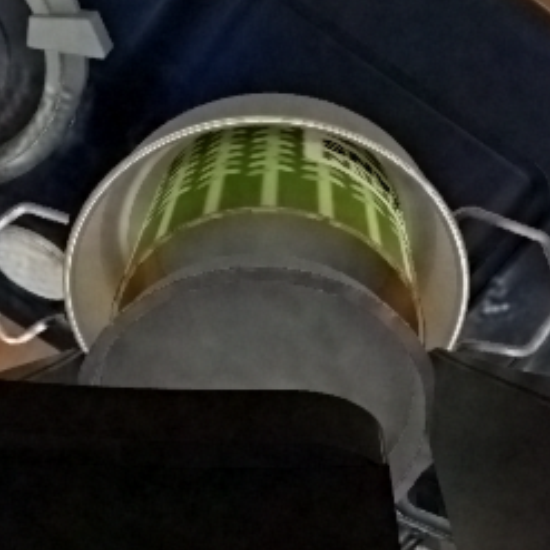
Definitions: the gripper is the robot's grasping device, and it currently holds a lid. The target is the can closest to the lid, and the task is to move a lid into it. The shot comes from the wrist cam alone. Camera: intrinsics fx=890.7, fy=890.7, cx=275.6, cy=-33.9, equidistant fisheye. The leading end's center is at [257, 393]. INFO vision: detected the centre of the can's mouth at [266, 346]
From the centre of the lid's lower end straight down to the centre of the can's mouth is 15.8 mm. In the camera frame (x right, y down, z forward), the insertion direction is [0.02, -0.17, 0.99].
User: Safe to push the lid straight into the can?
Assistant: Not yet. Swing the lid's rear end 3 deg left and 4 deg away from the camera, pivoting on its leading end. Move the lid 1.2 mm right. Then guide it straight in.

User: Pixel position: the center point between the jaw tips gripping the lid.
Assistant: [249, 372]

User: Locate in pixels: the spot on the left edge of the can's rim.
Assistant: [114, 332]

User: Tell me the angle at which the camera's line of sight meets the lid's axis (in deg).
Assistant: 34 deg

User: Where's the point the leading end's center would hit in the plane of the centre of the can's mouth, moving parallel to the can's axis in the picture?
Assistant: [260, 346]
